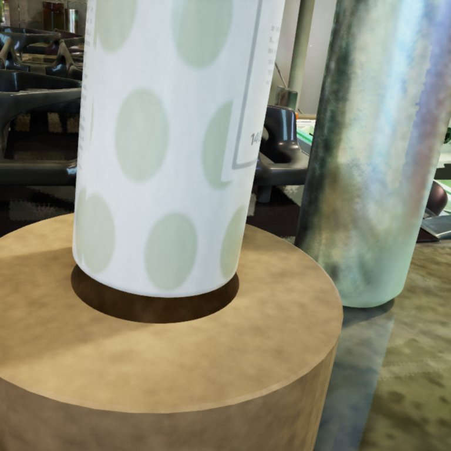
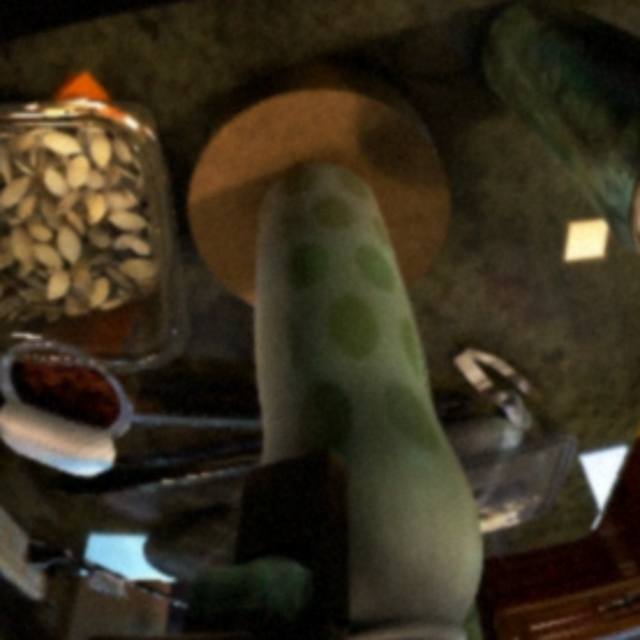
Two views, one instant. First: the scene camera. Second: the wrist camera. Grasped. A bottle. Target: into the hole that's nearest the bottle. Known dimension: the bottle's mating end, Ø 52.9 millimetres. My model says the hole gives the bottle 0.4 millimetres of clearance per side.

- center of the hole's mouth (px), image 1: (157, 275)
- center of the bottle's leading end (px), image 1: (156, 259)
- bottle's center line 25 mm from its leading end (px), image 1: (165, 187)
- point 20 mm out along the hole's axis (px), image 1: (160, 218)
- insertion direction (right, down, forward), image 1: [-0.10, 0.91, 0.40]
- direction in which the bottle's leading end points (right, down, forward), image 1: [-0.16, 0.92, 0.36]
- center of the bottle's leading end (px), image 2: (318, 217)
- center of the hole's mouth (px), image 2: (319, 218)
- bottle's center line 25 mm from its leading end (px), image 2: (322, 246)
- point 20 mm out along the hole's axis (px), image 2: (319, 242)
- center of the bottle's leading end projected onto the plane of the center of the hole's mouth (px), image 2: (318, 212)
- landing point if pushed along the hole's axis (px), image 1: (155, 270)
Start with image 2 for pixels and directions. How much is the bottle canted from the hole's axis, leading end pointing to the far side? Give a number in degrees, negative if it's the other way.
1
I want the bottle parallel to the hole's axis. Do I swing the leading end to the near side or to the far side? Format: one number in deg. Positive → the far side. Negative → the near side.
-1
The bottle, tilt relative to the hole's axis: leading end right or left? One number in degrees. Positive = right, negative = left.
-3
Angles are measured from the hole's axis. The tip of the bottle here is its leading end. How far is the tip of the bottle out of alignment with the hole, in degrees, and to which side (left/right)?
3 degrees, left
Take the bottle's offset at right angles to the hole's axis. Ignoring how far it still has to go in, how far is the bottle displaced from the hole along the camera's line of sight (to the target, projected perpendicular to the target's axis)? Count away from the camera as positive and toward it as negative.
-3.2 mm
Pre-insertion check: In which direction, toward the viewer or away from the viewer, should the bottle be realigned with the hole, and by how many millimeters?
Away from the viewer, 3.2 mm
